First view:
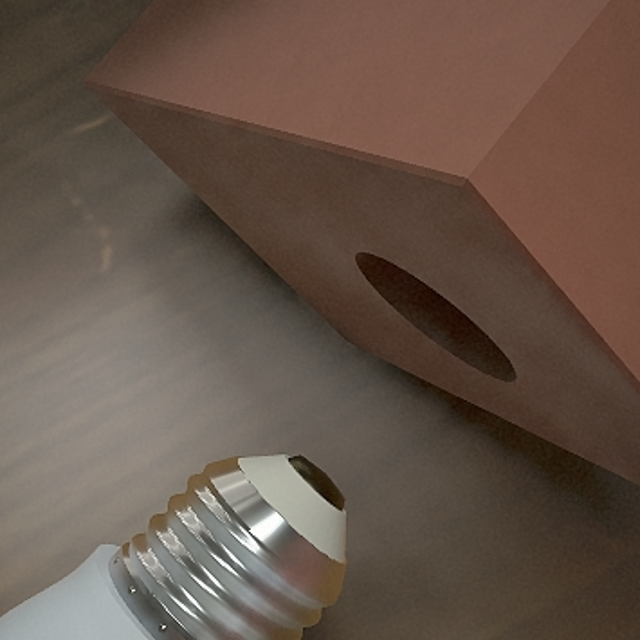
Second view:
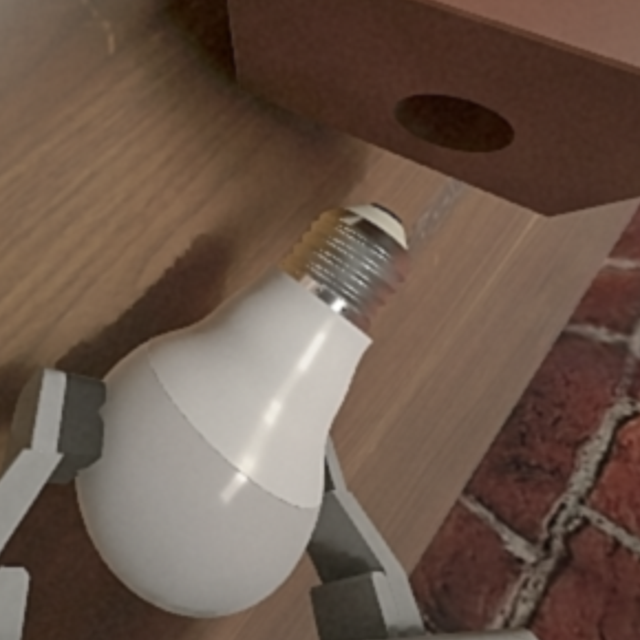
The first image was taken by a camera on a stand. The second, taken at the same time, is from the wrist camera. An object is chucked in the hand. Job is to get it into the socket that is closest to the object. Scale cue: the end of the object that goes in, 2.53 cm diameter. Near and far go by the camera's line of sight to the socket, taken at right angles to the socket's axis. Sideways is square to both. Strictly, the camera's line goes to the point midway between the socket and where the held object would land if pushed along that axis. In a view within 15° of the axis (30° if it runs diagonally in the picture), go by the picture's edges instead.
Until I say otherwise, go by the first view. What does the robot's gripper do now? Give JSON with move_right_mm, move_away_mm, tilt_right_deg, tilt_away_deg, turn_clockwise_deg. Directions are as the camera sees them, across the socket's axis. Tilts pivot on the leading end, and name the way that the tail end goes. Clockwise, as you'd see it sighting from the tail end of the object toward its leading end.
{"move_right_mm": -1.5, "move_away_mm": -5.1, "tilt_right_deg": 5, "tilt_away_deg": -10, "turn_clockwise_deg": 0}
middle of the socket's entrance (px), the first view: (434, 317)
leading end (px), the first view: (326, 473)
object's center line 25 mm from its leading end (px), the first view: (194, 610)
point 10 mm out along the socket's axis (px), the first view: (387, 377)
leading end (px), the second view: (387, 211)
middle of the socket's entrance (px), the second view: (449, 125)
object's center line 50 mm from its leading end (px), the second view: (263, 369)
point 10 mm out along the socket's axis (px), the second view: (431, 161)
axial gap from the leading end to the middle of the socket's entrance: 24.3 mm
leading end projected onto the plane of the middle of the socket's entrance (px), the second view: (429, 125)
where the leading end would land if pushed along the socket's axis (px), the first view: (438, 330)
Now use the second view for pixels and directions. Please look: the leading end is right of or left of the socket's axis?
left
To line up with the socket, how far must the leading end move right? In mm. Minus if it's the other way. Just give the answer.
+4.0
